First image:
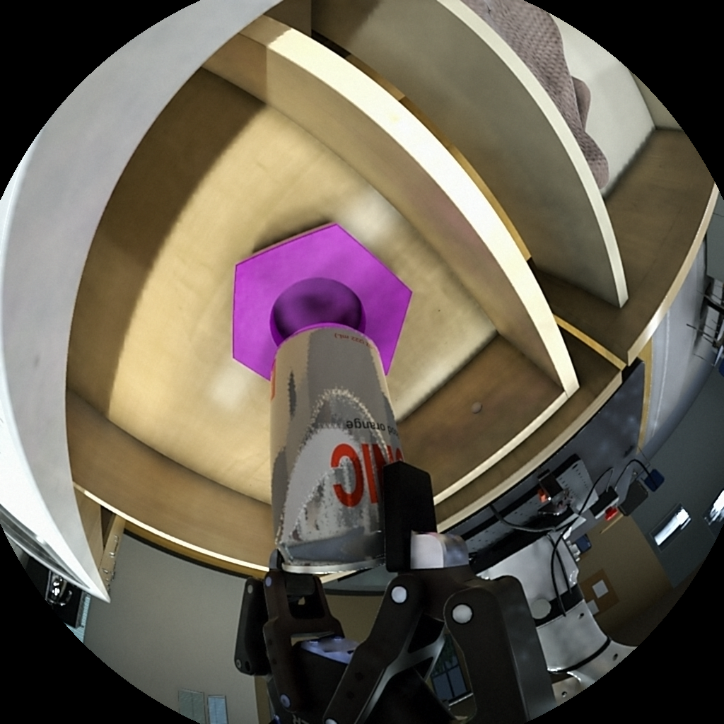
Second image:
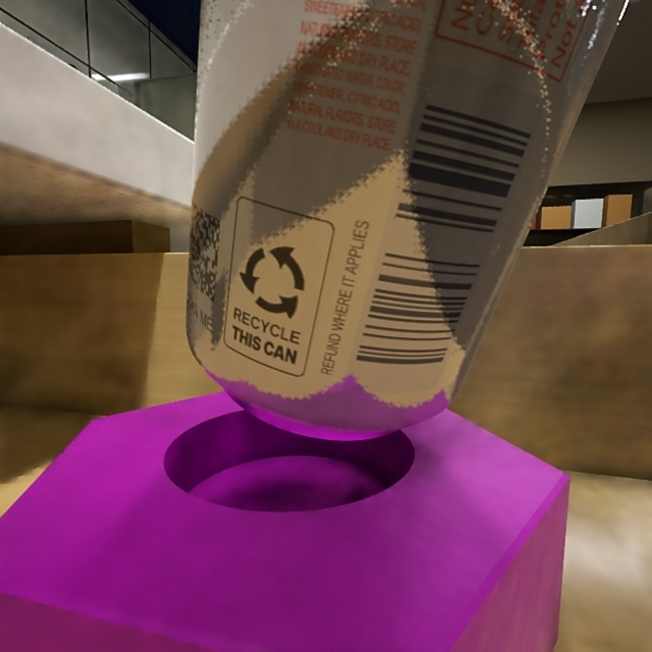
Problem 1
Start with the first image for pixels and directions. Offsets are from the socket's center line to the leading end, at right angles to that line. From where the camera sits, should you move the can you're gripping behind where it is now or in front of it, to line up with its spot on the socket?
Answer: In front
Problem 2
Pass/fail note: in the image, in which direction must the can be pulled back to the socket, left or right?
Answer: Left
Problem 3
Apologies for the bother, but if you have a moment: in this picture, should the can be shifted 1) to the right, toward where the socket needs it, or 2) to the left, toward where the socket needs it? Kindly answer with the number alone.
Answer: 2
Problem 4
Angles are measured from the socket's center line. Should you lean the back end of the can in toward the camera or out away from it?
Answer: toward
